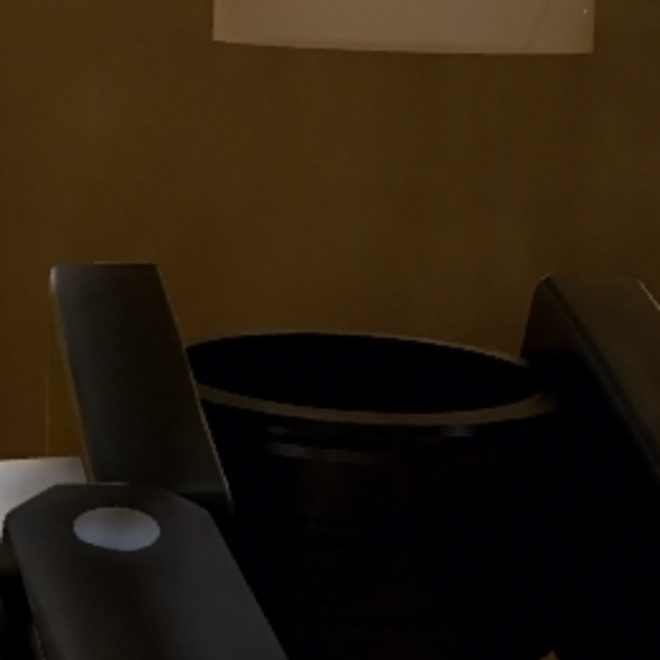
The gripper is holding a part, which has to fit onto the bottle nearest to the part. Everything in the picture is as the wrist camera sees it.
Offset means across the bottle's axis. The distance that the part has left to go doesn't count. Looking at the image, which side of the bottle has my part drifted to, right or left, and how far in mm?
Left, 2 mm

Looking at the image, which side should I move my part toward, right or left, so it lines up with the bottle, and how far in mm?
Right, 2 mm

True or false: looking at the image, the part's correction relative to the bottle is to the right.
True

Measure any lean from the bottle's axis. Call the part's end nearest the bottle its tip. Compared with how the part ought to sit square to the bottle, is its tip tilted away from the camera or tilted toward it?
Toward it

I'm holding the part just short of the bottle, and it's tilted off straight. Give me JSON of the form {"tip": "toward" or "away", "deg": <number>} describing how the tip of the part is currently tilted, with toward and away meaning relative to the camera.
{"tip": "toward", "deg": 2}

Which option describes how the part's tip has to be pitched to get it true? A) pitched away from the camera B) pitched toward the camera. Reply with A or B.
A
